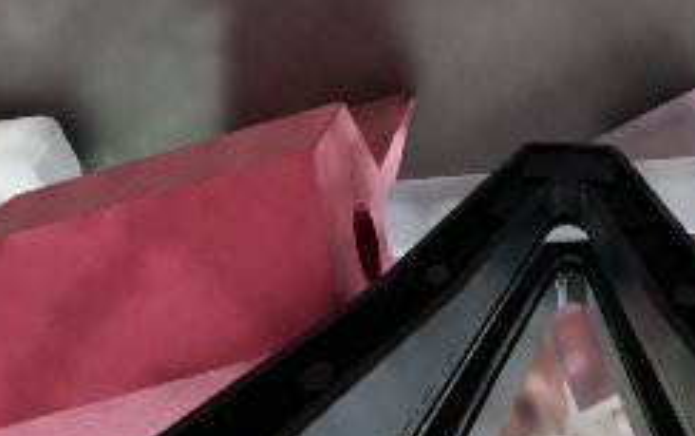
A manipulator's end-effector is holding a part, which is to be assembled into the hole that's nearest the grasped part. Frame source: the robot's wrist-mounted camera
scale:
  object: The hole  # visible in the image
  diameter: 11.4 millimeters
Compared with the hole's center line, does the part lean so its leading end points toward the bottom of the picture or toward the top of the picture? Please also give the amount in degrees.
up, 10°

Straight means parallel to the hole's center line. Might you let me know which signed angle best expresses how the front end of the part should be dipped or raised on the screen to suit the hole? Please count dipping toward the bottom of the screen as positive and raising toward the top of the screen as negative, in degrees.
+10°

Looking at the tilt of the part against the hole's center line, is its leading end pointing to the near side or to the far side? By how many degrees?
near side, 4°

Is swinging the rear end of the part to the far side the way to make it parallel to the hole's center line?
no

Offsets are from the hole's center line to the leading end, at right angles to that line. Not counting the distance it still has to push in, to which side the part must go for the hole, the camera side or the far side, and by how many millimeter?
To the camera side, 3.4 mm.

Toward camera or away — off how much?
3.4 mm away from the camera.

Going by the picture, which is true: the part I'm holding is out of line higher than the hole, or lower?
higher

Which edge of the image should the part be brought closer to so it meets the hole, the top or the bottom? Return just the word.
bottom

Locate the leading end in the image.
(389, 218)

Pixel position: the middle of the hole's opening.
(367, 243)

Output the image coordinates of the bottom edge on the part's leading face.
(390, 256)

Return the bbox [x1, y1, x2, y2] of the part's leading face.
[383, 182, 394, 256]

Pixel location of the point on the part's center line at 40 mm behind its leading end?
(671, 195)

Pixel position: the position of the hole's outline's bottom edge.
(376, 288)

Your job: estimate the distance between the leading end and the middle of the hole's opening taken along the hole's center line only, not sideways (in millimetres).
2.8 mm

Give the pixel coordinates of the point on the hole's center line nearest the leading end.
(387, 237)

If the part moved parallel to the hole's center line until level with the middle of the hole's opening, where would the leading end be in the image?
(370, 223)

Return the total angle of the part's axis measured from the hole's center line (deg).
11°
